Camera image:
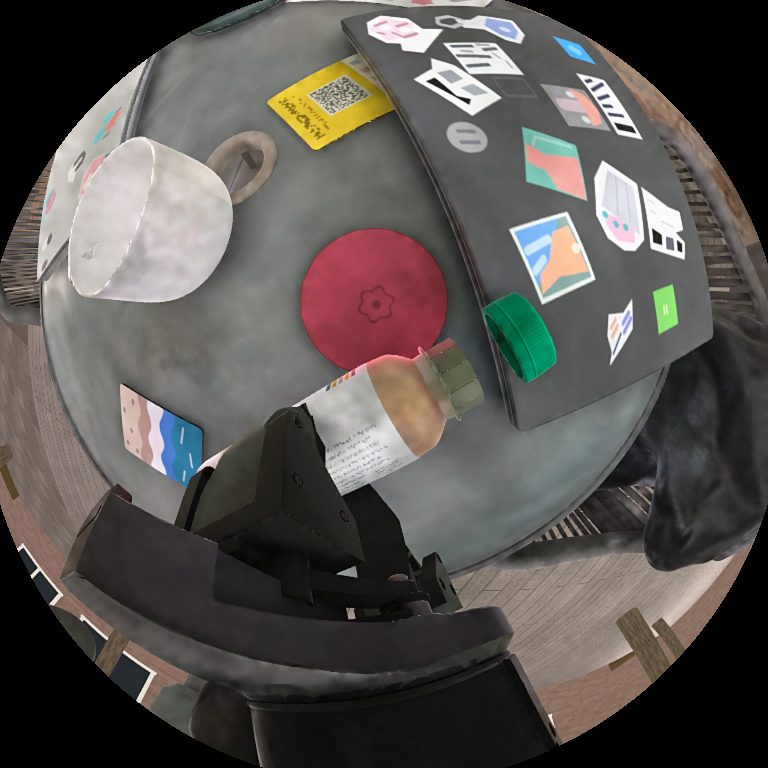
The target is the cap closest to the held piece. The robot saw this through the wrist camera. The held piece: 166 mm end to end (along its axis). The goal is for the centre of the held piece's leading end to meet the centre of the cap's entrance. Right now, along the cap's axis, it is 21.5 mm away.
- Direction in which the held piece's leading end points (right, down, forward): [0.86, -0.49, -0.12]
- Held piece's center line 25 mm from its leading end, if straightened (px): (422, 394)
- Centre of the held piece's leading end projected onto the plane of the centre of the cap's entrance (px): (503, 347)
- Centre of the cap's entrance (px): (504, 346)
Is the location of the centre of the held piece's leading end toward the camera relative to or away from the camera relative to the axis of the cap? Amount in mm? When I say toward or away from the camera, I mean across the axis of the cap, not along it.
Hard to tell from this view: somewhere between 8.0 mm toward and 6.0 mm away. A closer look or another angle would help.
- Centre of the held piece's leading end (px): (465, 369)
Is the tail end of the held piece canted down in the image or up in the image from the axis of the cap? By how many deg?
0°
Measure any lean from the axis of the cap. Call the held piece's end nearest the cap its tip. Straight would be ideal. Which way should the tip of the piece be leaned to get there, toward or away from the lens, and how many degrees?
Toward the lens, 10°
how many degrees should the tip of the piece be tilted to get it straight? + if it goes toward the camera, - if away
+10°
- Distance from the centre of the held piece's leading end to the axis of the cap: 3.7 mm
